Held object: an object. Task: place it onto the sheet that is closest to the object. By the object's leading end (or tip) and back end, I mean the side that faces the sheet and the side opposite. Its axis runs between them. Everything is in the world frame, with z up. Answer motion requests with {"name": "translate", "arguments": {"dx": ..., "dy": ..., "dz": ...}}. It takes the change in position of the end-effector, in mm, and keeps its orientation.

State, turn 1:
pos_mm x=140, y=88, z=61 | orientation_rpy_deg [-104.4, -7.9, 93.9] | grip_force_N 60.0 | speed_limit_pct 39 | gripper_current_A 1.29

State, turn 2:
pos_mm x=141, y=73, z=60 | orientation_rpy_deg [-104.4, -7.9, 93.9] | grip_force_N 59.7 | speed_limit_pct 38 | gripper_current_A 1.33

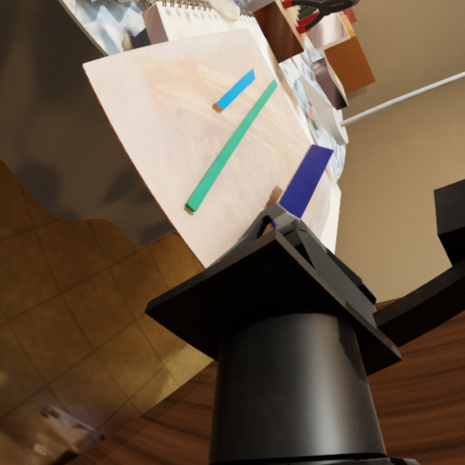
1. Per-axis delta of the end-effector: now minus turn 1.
x=1, y=-15, z=-1
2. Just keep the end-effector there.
{"name": "translate", "arguments": {"dx": 0, "dy": 0, "dz": 0}}
